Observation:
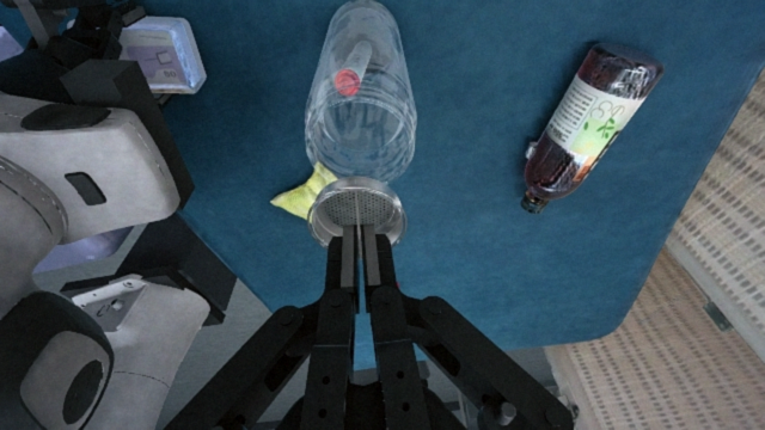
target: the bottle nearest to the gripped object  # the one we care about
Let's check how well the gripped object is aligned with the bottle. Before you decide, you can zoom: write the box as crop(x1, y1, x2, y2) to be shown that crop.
crop(250, 60, 490, 300)
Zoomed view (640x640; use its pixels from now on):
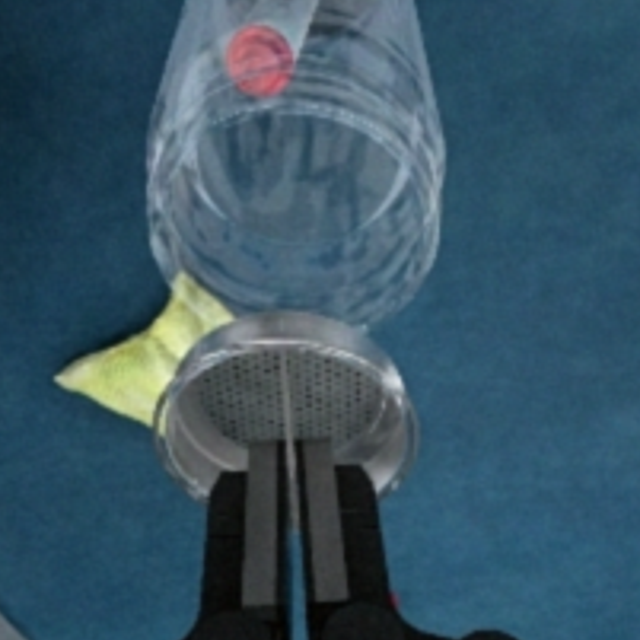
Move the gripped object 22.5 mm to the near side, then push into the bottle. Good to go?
Yes. It's already straight, so go ahead.
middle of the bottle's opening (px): [294, 239]
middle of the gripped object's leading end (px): [289, 395]
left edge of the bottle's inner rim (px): [161, 232]
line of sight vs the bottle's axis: 33°
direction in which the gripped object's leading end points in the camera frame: [-0.02, -0.69, 0.72]
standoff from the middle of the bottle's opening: 22.7 mm
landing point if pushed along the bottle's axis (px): [291, 325]
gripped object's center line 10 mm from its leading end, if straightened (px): [287, 430]
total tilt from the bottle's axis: 1°
